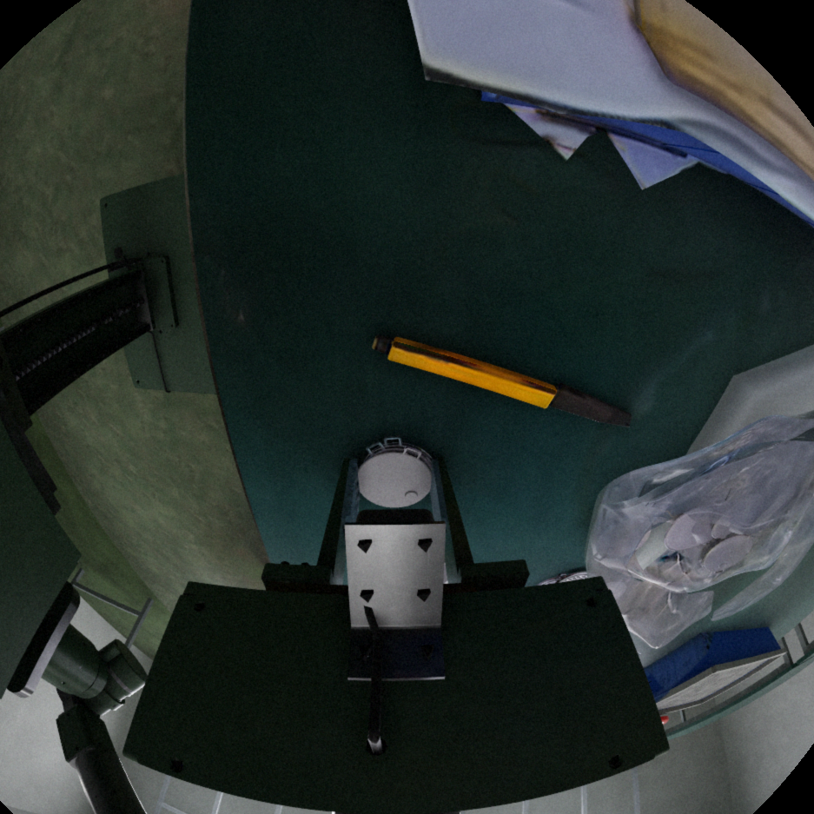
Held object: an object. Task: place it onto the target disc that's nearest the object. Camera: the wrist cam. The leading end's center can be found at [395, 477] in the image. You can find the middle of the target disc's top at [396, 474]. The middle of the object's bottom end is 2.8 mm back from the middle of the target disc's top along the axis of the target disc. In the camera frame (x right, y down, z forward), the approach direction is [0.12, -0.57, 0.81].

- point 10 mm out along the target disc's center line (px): [394, 486]
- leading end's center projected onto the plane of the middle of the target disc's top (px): [396, 474]

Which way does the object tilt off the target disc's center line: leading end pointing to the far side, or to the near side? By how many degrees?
1° to the near side

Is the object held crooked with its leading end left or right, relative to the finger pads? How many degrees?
Can't tell exactly from this view: somewhere between 16° left and 31° right. I'd look again from closer, or from another side.

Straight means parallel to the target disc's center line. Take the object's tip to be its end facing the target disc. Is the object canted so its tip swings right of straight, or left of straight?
Left

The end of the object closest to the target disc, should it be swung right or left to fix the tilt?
It should be swung right.
